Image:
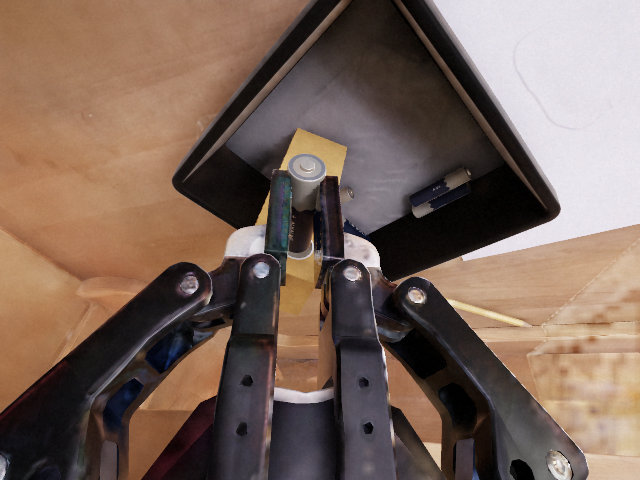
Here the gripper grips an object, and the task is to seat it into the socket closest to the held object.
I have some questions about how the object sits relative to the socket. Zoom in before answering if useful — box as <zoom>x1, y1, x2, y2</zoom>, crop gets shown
<zoom>210, 140, 360, 290</zoom>
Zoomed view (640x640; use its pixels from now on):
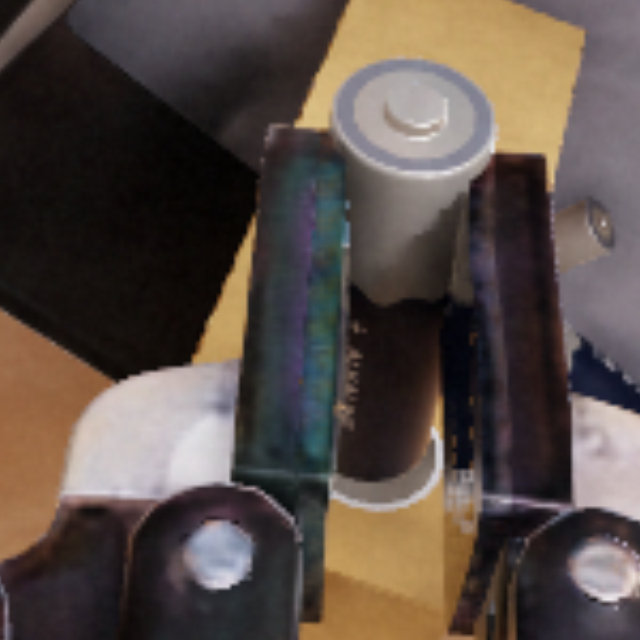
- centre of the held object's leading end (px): (368, 430)
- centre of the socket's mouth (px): (367, 443)
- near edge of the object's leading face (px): (348, 480)
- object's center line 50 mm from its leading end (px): (416, 106)
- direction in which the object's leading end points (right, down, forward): [-0.14, 0.54, 0.83]
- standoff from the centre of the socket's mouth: 2.4 mm
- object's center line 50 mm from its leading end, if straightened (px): (511, 90)
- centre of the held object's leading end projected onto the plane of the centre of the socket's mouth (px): (363, 442)
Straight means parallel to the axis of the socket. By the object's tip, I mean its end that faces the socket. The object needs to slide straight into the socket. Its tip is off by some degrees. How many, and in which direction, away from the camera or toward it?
7 degrees, away from the camera.
